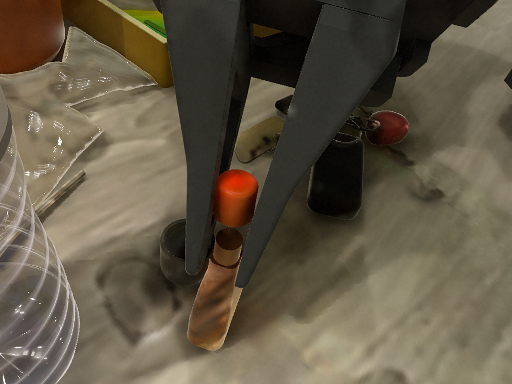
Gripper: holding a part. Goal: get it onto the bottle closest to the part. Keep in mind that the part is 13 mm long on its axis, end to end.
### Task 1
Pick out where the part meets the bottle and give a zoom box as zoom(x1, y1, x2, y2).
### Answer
zoom(150, 160, 280, 290)
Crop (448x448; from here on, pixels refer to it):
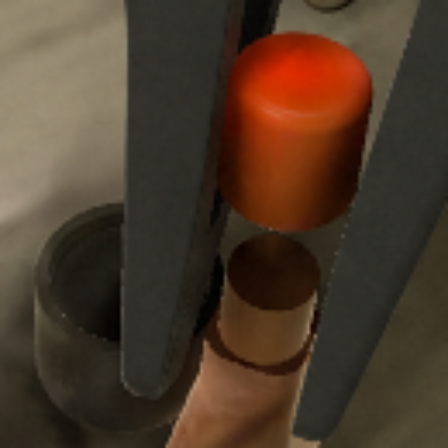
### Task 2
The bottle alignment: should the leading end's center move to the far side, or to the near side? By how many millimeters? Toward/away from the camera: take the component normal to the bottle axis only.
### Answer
2 mm to the far side
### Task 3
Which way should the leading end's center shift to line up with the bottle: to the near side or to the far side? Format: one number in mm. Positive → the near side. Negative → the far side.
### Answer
-2
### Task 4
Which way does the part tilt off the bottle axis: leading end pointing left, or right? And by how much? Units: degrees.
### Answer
1° right
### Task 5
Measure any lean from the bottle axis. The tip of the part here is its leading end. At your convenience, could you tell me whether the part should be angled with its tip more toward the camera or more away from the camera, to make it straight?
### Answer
Away
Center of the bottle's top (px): (273, 272)
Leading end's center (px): (285, 184)
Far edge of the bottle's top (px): (280, 234)
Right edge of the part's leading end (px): (355, 196)
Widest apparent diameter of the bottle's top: 95 px
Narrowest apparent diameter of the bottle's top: 76 px
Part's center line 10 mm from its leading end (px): (298, 102)
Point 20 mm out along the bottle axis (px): (298, 137)
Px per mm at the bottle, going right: 10.2
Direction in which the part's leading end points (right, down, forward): [-0.15, 0.72, 0.68]
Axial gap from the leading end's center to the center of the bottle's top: 16 mm
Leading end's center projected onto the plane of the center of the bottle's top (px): (265, 290)
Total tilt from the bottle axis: 4°
